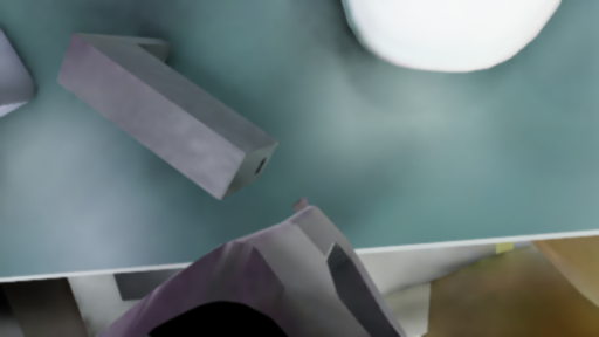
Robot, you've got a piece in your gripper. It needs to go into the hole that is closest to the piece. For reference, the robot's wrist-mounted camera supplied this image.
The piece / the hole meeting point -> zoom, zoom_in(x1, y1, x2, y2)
zoom_in(210, 120, 330, 240)
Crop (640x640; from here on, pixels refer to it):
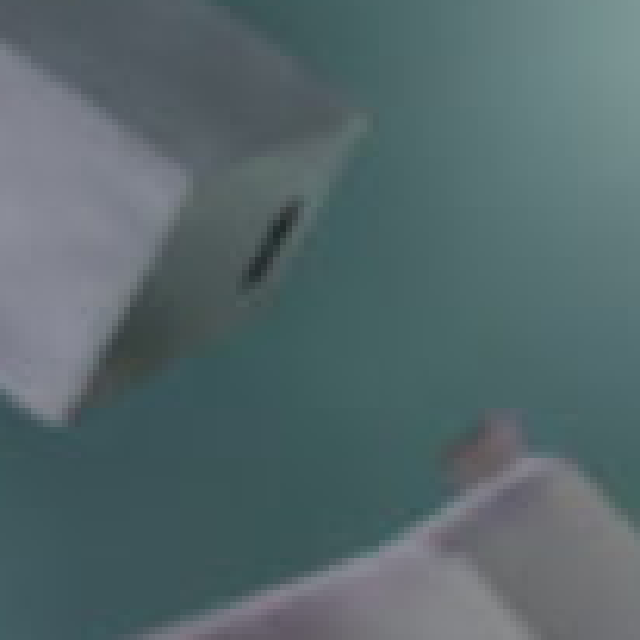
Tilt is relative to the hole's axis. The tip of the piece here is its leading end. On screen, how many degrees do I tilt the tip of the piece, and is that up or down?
21.5°, down
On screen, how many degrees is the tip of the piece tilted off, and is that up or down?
21.5°, up
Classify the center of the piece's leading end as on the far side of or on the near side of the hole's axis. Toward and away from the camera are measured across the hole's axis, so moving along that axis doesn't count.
far side
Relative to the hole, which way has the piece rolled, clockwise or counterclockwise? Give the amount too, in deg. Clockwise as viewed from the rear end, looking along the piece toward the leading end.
Can't tell exactly from this view: probably between 6.0 deg clockwise and 24.0 deg counterclockwise. A closer look or another angle would help.
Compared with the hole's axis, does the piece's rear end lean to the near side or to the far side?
near side
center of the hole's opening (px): (272, 244)
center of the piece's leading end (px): (474, 432)
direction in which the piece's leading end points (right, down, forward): [-0.53, -0.80, 0.27]
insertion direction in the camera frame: [-0.82, -0.56, 0.14]
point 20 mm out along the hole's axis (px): (594, 470)
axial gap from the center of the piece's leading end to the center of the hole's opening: 1.38 cm
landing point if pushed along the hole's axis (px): (260, 281)
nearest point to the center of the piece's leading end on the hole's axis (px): (491, 398)
